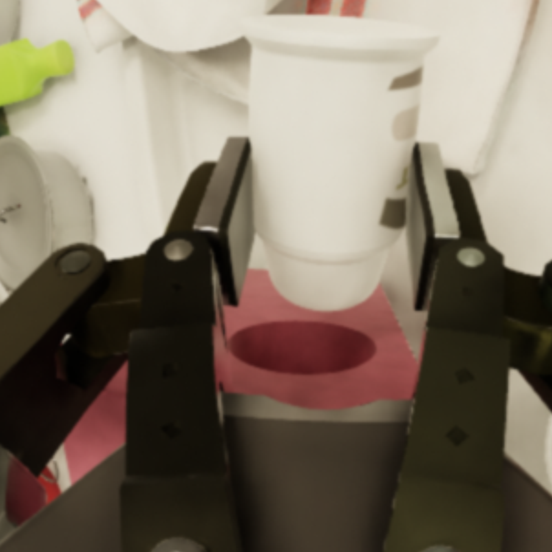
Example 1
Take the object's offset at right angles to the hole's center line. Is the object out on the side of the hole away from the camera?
No
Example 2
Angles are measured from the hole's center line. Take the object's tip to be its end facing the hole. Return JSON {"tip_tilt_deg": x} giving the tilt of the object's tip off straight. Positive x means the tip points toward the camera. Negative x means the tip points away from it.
{"tip_tilt_deg": -18}
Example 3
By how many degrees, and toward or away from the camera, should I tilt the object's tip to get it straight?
18 degrees, toward the camera.
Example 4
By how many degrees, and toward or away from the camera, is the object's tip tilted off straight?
18 degrees, away from the camera.
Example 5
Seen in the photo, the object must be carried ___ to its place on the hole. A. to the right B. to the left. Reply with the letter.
B
